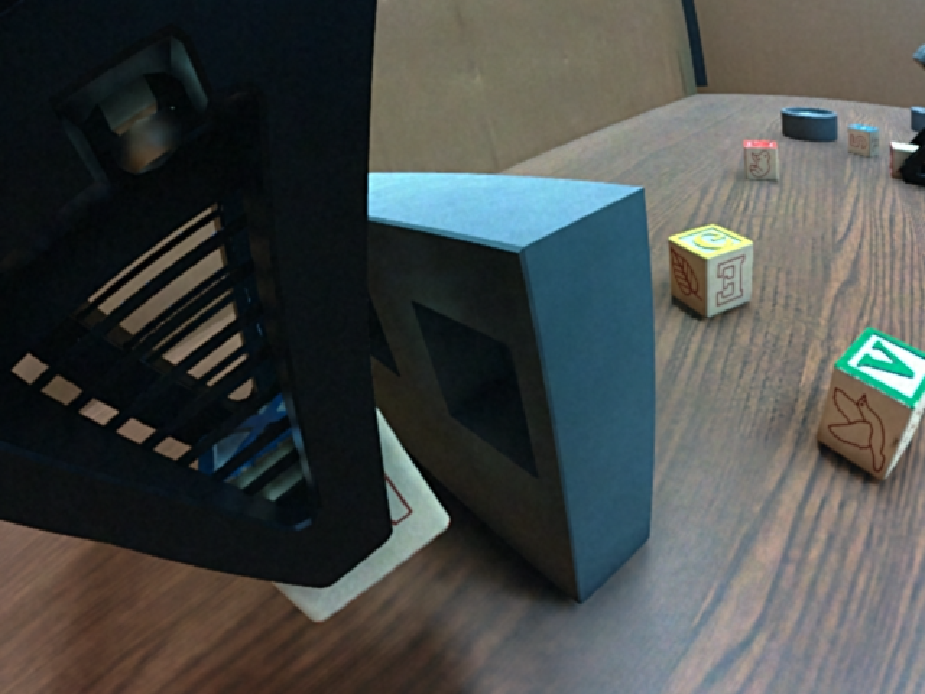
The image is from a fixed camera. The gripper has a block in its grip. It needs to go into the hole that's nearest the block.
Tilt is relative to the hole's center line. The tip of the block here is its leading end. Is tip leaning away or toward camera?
toward
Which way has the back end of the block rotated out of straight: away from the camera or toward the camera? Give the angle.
Away from the camera, 3°
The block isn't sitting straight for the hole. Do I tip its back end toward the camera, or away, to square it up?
Toward
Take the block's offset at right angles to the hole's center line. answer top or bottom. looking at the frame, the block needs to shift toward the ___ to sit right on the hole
bottom
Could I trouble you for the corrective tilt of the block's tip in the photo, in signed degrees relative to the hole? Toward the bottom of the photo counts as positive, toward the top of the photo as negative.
+4°
